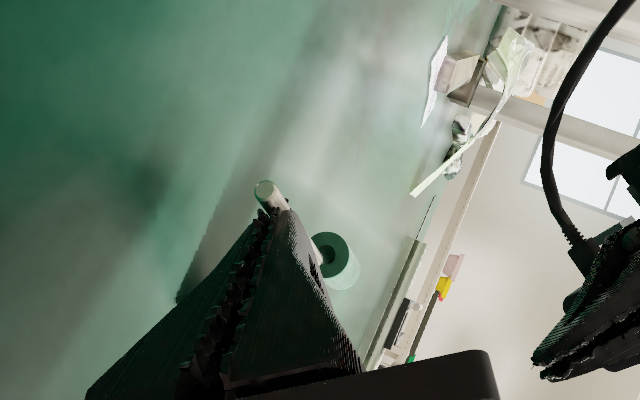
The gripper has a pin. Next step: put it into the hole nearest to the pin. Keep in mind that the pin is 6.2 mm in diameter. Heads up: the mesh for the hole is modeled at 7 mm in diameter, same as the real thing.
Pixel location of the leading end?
(314, 260)

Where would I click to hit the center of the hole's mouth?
(325, 254)

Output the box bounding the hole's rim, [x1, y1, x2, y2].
[316, 244, 335, 264]

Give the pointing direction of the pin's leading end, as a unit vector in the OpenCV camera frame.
[0.22, 0.41, 0.88]

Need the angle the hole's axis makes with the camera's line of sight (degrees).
12°

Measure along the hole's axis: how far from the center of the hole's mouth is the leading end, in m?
Can't tell exactly from nearly end-on: about 0.0000 to 0.0170 m. A look from the side would help.

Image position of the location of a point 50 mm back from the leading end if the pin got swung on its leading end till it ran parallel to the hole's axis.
(282, 232)

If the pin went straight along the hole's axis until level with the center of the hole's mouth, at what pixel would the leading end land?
(317, 263)

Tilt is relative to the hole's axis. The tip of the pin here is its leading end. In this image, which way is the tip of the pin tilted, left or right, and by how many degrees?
Right, 4 degrees

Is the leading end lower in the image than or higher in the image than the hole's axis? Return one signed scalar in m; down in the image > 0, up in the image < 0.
0.0029

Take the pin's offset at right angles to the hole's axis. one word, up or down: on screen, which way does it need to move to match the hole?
up

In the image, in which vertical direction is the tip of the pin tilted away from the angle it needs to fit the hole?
Down

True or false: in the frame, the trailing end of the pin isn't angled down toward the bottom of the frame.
True

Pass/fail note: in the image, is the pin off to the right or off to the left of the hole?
Off to the left
